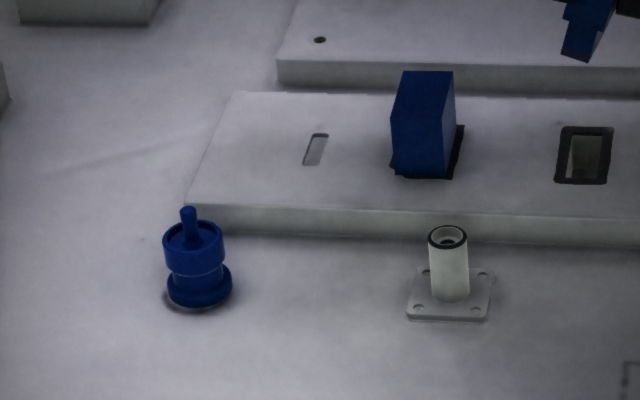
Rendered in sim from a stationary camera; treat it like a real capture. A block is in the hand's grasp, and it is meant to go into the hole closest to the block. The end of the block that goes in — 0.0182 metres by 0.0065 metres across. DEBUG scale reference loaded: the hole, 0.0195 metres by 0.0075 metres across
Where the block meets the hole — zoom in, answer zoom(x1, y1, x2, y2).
zoom(360, 0, 640, 280)
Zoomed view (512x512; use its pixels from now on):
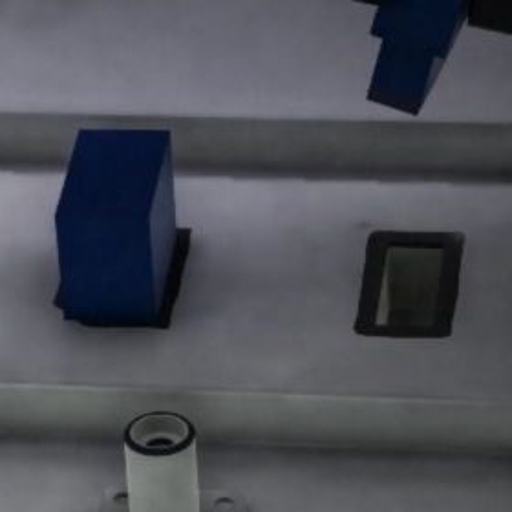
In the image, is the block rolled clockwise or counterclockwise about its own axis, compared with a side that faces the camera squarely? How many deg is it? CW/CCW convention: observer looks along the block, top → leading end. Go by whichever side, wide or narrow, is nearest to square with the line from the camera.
6° clockwise
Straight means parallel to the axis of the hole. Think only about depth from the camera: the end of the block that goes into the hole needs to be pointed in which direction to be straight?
Toward the camera
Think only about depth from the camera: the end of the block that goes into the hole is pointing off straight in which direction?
Away from the camera
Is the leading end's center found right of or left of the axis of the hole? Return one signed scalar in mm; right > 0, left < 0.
0
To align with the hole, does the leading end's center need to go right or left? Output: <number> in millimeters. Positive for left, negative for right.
0
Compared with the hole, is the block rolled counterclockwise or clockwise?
Clockwise
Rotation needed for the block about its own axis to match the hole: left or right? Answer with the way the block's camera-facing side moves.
Right
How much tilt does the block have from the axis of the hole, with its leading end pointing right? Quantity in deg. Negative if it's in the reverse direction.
-14
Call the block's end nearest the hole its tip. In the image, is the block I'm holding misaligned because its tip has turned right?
No
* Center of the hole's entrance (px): x=409, y=283
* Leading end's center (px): x=410, y=72
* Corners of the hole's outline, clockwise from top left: x=387, y=240, x=445, y=242, x=433, y=327, x=373, y=325
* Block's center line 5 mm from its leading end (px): x=420, y=38
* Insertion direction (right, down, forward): [0.09, 0.82, 0.57]
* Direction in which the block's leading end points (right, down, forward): [-0.15, 0.78, 0.61]
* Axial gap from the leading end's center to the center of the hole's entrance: 31 mm
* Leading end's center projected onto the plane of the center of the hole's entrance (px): x=413, y=283
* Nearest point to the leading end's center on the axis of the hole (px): x=406, y=71
